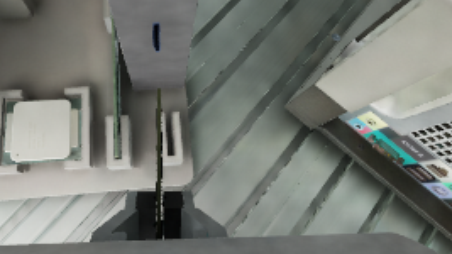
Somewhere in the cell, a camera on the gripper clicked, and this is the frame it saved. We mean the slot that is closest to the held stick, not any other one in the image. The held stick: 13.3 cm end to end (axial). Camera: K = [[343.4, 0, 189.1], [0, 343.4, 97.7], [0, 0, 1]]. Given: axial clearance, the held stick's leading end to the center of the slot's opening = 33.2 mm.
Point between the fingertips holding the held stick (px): (159, 201)
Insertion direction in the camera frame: [-0.09, -0.95, 0.28]
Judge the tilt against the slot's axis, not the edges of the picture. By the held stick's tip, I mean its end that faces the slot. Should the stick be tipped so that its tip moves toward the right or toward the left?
Its tip should move toward the left.
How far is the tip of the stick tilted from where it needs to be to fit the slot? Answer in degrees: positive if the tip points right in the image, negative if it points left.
+4°
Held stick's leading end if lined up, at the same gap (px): (160, 96)
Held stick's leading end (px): (159, 97)
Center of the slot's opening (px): (156, 38)
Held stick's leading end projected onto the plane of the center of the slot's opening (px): (155, 40)
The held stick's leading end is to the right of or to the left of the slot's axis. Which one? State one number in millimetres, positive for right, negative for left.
-1
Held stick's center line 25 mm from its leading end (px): (159, 145)
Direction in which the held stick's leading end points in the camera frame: [-0.02, -0.96, 0.28]
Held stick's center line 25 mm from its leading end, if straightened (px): (162, 145)
